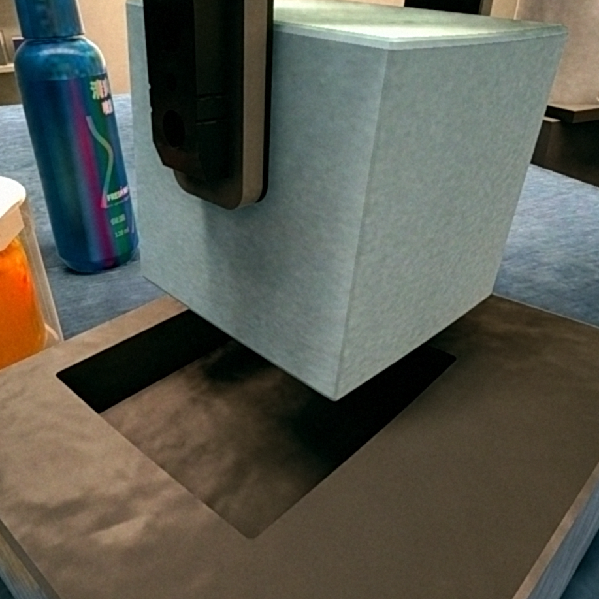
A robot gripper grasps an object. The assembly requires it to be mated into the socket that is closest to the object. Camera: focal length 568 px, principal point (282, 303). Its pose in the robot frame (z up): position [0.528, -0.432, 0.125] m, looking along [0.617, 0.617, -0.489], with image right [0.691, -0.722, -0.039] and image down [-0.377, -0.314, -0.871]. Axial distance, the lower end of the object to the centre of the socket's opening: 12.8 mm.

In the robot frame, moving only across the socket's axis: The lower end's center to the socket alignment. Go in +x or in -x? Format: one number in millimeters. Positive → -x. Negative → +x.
26.0

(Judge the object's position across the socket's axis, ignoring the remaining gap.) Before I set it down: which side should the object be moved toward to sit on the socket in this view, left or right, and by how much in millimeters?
Left, 17.8 millimeters

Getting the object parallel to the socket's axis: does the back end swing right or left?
Left

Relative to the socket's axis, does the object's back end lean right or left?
Right

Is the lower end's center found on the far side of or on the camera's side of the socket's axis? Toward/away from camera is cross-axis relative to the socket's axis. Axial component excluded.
Far side

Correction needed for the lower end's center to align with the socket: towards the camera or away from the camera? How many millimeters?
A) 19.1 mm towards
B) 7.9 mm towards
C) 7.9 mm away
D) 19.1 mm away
A

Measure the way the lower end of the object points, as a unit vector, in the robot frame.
[-0.05, 0.09, -0.99]

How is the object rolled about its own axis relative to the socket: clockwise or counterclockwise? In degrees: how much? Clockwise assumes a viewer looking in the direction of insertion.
1 degree clockwise

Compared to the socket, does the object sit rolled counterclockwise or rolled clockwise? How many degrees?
1 degree clockwise

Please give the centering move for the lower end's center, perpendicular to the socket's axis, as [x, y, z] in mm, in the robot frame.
[-26.0, -0.7, 0.0]

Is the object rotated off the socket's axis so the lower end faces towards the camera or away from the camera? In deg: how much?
1 degree away

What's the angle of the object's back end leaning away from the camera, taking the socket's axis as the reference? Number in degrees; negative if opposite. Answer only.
-1

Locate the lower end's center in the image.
(317, 287)

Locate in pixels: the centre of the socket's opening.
(255, 367)

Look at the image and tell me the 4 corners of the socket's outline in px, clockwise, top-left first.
(50, 375), (257, 275), (461, 358), (251, 543)

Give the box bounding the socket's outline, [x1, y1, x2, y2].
[50, 275, 461, 543]

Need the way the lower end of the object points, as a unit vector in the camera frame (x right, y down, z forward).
[-0.06, 0.86, 0.51]

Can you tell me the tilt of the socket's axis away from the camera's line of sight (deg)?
54

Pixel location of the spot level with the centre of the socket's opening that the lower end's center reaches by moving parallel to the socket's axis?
(318, 326)

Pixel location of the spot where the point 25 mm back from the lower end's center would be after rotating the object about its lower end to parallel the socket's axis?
(316, 202)
